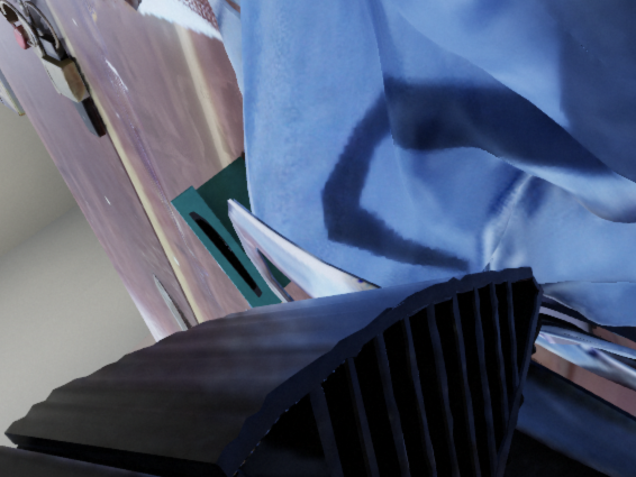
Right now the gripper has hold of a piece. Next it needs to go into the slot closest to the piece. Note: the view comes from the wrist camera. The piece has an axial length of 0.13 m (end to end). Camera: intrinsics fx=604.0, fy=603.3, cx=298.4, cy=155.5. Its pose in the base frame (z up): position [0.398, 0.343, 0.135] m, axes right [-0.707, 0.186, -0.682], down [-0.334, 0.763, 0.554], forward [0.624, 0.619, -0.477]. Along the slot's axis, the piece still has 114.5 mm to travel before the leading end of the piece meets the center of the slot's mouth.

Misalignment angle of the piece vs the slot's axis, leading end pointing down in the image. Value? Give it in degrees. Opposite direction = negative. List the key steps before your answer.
Leading end at [253, 260]
50 mm back along its center line: [338, 306]
If it were straight, that would be at [271, 266]
The difference has a component of 41.5 px down in the image
At about 5.15 px/mm, that's 41.5 / 5.15 = 8.1 mm
Its tail end leans asin(8.1 / 50) = 9° that way, so its leading end points up in the image
Answer: -9
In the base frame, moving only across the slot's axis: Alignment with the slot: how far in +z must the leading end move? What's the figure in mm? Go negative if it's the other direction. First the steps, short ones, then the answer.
Move right ≈ -4.0 mm, along [-0.62, 0.29, -0.73]
Move down in the image ≈ -1.4 mm, along [-0.42, 0.66, 0.62]
z: -4.0 × -0.73 + -1.4 × 0.62 = 2.1 mm
Answer: 2.1
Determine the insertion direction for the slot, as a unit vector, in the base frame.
[0.66, 0.69, -0.29]
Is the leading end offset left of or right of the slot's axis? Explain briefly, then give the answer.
Leading end at [253, 260], slot at [227, 252]
Gap along the axis ≈ 114.5 mm
Pushed straight in, it lands at [236, 255]
Its miss has a component of 8.8 px right
Scale that way ≈ 2.18 px/mm
Offset = 8.8 / 2.18 = 4.0 mm
Answer: Right
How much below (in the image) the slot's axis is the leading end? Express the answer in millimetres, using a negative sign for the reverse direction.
1.4
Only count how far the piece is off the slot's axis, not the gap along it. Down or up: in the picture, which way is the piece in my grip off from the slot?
down
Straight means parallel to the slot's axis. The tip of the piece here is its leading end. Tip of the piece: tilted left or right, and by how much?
Left by 16°
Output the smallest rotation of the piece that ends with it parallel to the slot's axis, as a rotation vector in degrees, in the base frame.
[-1, 8, 17]
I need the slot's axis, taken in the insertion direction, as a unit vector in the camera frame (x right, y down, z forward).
[-0.14, 0.15, 0.98]
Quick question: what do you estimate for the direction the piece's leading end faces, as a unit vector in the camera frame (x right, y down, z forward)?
[-0.41, -0.02, 0.91]
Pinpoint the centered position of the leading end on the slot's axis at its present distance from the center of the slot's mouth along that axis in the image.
[239, 255]
